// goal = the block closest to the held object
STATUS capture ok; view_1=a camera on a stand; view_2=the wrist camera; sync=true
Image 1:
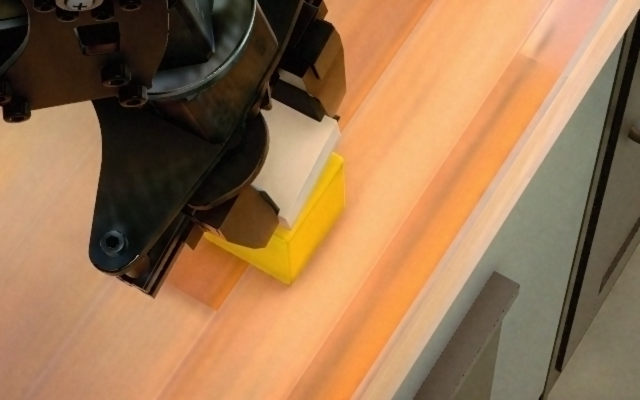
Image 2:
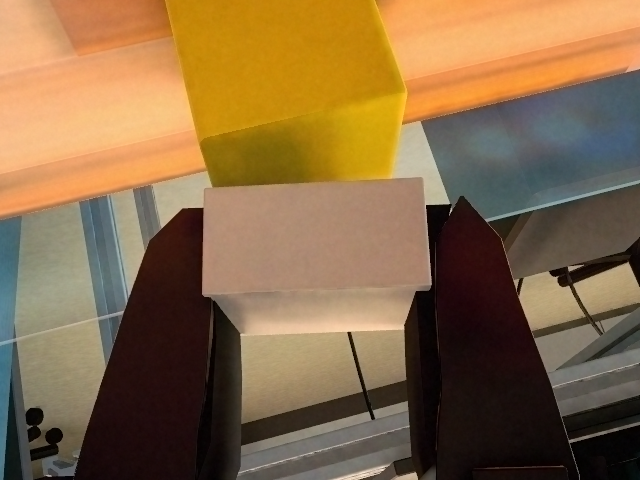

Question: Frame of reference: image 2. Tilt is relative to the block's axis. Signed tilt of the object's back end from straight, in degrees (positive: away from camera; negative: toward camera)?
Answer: +3°
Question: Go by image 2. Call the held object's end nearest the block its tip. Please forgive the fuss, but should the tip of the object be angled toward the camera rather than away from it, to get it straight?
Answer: No
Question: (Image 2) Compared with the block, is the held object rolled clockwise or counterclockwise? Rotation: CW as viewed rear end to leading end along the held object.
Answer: Counterclockwise
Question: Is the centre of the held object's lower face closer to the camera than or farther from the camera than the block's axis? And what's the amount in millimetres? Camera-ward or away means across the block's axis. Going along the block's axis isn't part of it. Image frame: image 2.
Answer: 0.0 mm
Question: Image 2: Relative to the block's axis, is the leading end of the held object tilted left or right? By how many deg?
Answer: Right, 14 degrees
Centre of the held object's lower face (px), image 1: x=267, y=159
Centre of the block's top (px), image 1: x=269, y=173
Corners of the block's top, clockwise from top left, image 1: x=253, y=107, x=346, y=157, x=287, y=242, x=192, y=190
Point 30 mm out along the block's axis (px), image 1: x=263, y=118
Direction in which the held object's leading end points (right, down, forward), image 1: [0.08, 0.23, 0.97]
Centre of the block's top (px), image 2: x=307, y=167
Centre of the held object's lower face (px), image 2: x=319, y=218
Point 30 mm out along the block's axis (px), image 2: x=362, y=355
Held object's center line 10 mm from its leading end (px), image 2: x=321, y=283
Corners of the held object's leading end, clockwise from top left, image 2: x=203, y=187, x=423, y=176, x=412, y=242, x=239, y=250
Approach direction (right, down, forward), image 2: [-0.26, -0.90, 0.36]
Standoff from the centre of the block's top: 8.6 mm
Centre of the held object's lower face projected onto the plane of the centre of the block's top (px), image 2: x=305, y=167
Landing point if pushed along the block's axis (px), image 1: x=269, y=175
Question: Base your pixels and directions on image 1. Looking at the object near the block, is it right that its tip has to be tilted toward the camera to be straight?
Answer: Yes
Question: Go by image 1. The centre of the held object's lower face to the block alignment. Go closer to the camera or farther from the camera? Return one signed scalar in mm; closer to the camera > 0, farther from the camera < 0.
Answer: -0.3
